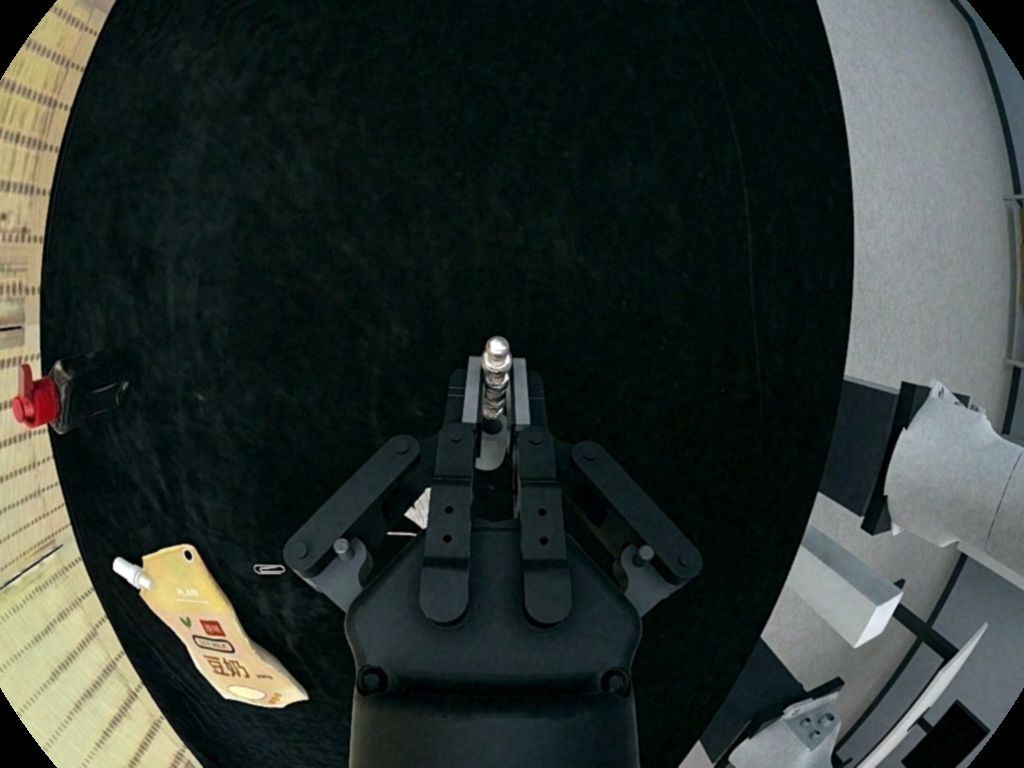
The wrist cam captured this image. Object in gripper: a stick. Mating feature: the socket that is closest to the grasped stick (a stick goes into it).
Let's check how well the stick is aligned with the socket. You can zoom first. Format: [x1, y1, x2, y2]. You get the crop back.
[440, 310, 570, 440]
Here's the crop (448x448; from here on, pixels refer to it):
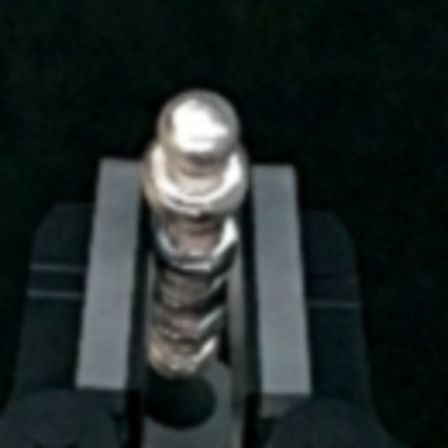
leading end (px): [181, 345]
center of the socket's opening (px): [177, 397]
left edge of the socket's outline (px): [137, 389]
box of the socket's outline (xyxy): [137, 367, 216, 429]
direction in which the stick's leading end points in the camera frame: [-0.07, 0.35, 0.94]
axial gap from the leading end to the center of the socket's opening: 6.2 mm
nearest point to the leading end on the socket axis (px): [182, 372]
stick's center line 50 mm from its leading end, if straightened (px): [234, 95]
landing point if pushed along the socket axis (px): [176, 371]
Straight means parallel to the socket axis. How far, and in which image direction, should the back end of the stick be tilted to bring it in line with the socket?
2° to the right
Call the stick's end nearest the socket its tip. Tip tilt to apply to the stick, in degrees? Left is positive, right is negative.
+2°
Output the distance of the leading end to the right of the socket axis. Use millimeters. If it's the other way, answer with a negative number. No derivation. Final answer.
-0.9
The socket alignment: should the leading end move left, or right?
right
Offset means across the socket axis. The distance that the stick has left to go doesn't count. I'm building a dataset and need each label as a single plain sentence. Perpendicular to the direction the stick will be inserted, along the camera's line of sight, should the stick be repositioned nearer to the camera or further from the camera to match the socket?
It should be repositioned nearer to the camera.
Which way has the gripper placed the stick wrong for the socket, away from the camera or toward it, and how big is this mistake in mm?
Away from the camera, 5.3 mm.
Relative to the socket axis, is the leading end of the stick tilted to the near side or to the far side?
far side
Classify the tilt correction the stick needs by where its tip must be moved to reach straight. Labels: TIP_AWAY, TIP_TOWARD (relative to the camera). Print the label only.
TIP_TOWARD
